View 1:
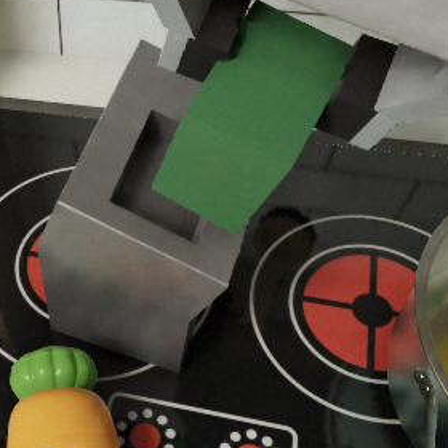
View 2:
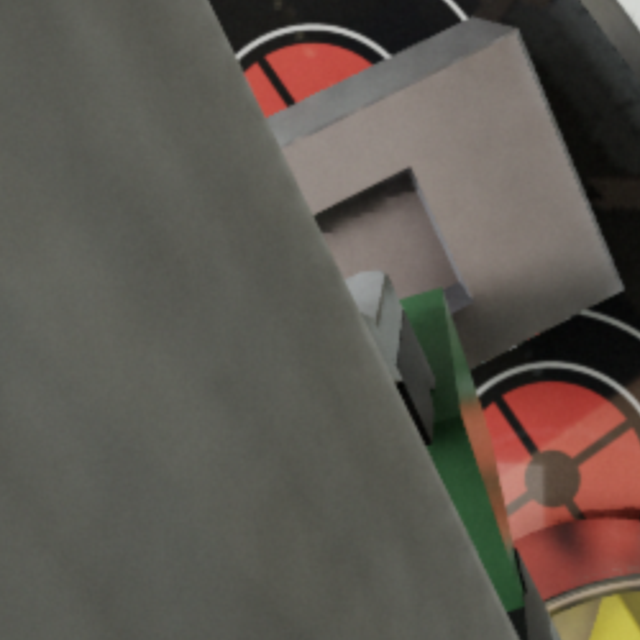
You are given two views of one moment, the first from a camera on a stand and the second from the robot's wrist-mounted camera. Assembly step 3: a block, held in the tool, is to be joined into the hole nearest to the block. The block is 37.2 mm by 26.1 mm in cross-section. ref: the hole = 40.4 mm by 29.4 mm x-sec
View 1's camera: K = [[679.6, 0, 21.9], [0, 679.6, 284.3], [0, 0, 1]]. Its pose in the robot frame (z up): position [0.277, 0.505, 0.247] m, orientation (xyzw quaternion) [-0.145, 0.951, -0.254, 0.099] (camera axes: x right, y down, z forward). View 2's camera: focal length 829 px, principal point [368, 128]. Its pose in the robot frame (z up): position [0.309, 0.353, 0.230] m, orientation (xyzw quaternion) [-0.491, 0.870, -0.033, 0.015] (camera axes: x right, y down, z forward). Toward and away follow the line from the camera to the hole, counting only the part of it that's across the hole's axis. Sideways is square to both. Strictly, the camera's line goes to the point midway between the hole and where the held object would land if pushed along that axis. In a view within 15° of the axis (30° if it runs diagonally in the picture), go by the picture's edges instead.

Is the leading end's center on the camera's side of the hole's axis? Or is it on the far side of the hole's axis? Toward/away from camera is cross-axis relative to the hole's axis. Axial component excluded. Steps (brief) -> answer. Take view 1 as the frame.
View 1: leading end at [222, 160], hole at [173, 174]
View 2: leading end at [354, 394], hole at [343, 286]
Let g be the gap along the axis, d the offset away from view 1's camera, and s the offset to the right in view 1
s ≈ 9.2 mm
In view 1 it looks 10.5 mm out along the axis: 0.66 g + 0.75 d - 0.02 s = 10.5
In view 2 it looks -4.3 mm across the axis (right is positive): 1.0 d - 0.08 s = -4.3
Solving: g = 20.2 mm, d = -3.6 mm
=> Camera's side

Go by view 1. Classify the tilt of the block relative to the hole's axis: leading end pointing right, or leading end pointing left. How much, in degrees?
Right, 4°

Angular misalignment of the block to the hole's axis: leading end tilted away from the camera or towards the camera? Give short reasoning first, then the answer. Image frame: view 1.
If it were straight, the block would be seen about 44° from end-on
It's seen about 33° from end-on
Its back end leans 44 - 33 = 11° towards the camera, so its leading end points away from the camera
=> Away

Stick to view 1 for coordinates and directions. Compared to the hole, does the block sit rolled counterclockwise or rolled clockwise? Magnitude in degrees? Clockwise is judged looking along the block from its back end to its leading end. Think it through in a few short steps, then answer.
Across its leading end, its midline runs from [181, 138] to [264, 182]
Matched to the hole, that would run from [179, 142] to [267, 178]
So it's rolled about 7° clockwise
=> Clockwise, 7°

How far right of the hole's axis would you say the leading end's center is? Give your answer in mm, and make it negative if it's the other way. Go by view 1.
+9.2

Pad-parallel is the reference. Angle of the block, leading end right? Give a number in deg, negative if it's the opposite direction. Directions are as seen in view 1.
0

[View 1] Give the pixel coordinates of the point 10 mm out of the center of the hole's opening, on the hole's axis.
[186, 155]

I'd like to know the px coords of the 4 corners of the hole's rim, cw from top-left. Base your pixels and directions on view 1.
[151, 109], [233, 149], [197, 245], [108, 201]

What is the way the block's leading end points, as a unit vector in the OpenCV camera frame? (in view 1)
[-0.02, 0.31, 0.95]

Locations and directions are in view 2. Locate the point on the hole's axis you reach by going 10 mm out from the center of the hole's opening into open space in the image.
[351, 309]

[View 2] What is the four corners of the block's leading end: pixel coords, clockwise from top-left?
[216, 353], [441, 286], [490, 435], [271, 496]

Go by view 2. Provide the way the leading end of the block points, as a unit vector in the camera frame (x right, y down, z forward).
[0.03, -0.19, 0.98]

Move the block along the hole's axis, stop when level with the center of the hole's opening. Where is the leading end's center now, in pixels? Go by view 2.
[336, 337]

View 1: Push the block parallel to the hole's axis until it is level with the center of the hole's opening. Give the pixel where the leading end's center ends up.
[192, 198]
